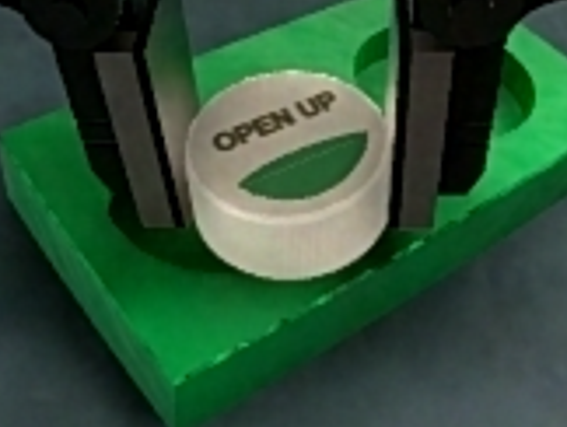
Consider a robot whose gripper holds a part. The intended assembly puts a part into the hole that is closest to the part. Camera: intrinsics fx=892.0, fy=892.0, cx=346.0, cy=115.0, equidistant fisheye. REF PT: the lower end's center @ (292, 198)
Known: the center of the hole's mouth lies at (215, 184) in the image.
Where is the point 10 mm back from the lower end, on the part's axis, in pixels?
(288, 156)
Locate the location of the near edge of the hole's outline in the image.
(205, 271)
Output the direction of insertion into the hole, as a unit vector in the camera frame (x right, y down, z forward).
[-0.13, 0.75, 0.65]
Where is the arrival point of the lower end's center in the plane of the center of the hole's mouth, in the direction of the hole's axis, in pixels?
(290, 210)
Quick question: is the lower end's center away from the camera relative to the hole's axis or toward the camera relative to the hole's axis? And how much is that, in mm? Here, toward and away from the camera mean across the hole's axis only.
Toward, 4.5 mm
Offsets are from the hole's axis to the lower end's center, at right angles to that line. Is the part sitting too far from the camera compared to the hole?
No
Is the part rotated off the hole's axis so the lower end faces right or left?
Right
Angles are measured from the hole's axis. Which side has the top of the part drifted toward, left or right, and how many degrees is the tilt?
Left, 8°
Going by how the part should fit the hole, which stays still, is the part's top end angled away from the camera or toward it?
The top end is angled 4 degrees toward the camera.
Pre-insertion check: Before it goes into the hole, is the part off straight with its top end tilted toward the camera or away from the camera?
Its top end is tilted 4° toward the camera.
